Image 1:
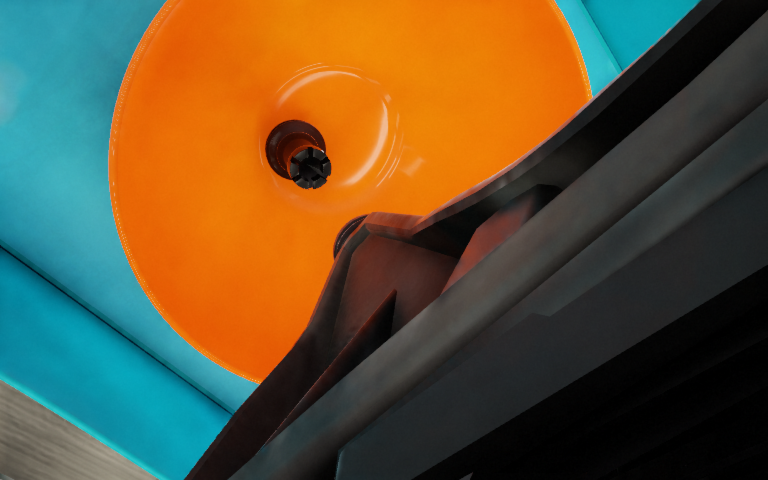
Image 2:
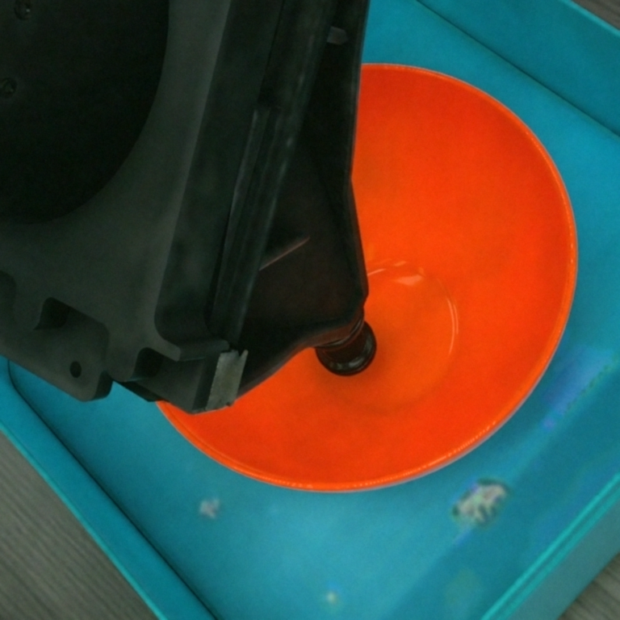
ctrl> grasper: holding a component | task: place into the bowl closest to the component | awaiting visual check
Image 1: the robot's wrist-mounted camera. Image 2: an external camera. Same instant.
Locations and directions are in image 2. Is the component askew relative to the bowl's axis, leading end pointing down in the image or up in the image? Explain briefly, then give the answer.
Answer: Leading end at [330, 319]
10 mm back along its center line: [320, 300]
If it were straight, that would be at [319, 303]
The difference has a component of 2.9 px up in the image
At about 3.98 px/mm, that's 2.9 / 3.98 = 0.7 mm
Its rear end leans asin(0.7 / 10) = 4° that way, so its leading end points down in the image
=> Down

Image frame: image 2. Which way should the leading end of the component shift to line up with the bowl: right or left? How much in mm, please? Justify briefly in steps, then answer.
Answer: Leading end at [330, 319], bowl at [339, 261]
Gap along the axis ≈ 1.0 mm
Pushed straight in, it lands at [331, 320]
Its miss has a component of 8.6 px left
Scale that way ≈ 4.01 px/mm
Offset = 8.6 / 4.01 = 2.1 mm
=> 2.1 mm right

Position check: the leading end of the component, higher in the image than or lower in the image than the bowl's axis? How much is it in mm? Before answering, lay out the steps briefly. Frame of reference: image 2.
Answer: Leading end at [330, 319], bowl at [339, 261]
Gap along the axis ≈ 1.0 mm
Pushed straight in, it lands at [331, 320]
Its miss has a component of 58.8 px down in the image
Scale that way ≈ 3.78 px/mm
Offset = 58.8 / 3.78 = 15.6 mm
=> 15.6 mm lower
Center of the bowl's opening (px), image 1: [379, 182]
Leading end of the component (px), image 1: [367, 248]
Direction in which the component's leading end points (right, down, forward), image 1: [-0.32, -0.27, 0.91]
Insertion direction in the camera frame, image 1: [-0.30, -0.34, 0.89]
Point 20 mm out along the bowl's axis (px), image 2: [318, 225]
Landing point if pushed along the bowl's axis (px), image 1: [366, 247]
